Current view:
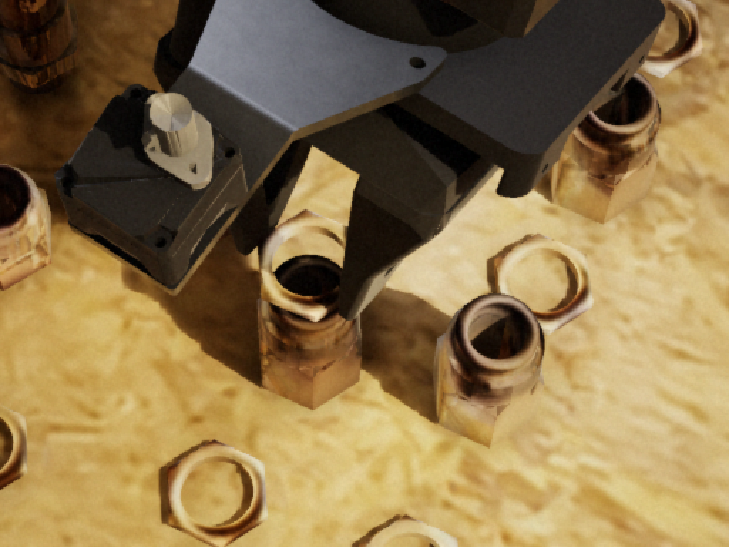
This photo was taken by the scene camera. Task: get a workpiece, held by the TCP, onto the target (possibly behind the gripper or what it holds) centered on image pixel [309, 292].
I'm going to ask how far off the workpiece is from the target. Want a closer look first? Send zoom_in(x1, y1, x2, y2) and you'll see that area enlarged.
zoom_in(250, 190, 420, 360)
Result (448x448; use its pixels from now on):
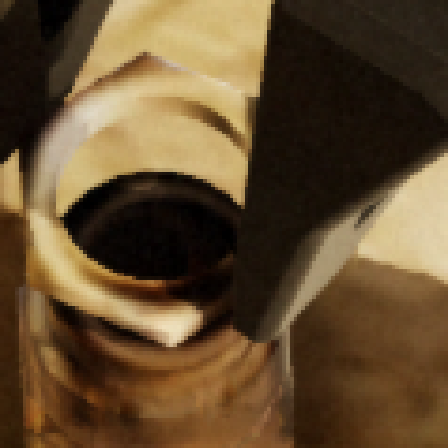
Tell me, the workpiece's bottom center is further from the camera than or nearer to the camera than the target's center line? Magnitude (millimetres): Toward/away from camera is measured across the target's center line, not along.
4 mm further
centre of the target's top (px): (155, 270)
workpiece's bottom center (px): (158, 205)
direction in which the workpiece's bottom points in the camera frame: [-0.01, 0.41, 0.91]
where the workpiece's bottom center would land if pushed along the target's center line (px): (157, 234)
